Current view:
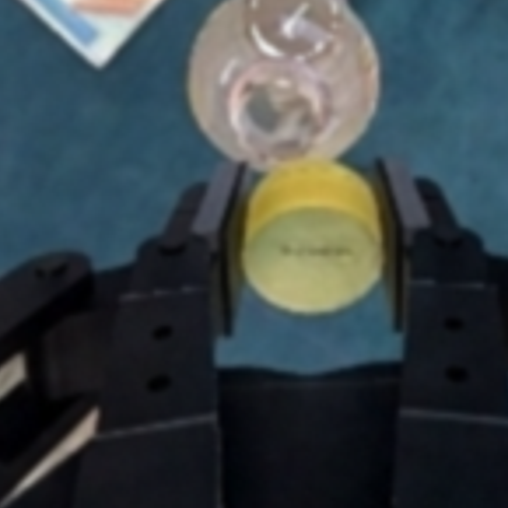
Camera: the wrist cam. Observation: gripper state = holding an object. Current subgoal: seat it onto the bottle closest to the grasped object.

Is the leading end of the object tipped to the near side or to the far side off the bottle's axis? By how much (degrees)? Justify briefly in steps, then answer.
If it were straight, the object would be seen about 25° from end-on
It's seen about 38° from end-on
Its tail end leans 38 - 25 = 13° to the far side, so its leading end points to the near side
Answer: near side, 13°

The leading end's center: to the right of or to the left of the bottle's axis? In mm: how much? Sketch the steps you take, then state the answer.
Leading end at (312, 212), bottle at (277, 121)
Gap along the axis ≈ 31.2 mm
Pushed straight on, it lands at (312, 165)
Its miss has a component of 38.2 px right
Scale that way ≈ 3.55 px/mm
Offset = 38.2 / 3.55 = 10.8 mm
Answer: right, 10.8 mm

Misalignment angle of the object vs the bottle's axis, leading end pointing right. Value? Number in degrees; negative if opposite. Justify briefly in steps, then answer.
Leading end at (312, 212)
10 mm back along its center line: (313, 240)
If it were straight, that would be at (312, 231)
The difference has a component of 0.9 px right
At about 4.49 px/mm, that's 0.9 / 4.49 = 0.2 mm
Its tail end leans asin(0.2 / 10) = 1° that way, so its leading end points left
Answer: -1

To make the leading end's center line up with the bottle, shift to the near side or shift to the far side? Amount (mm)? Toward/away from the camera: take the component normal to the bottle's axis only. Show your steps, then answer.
Leading end at (312, 212), bottle at (277, 121)
Gap along the axis ≈ 31.2 mm
Pushed straight on, it lands at (312, 165)
Its miss has a component of 41.2 px to the far side
Scale that way ≈ 3.39 px/mm
Offset = 41.2 / 3.39 = 12.2 mm
Answer: near side, 12.2 mm

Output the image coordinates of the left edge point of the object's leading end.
(248, 209)

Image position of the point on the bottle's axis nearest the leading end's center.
(270, 160)
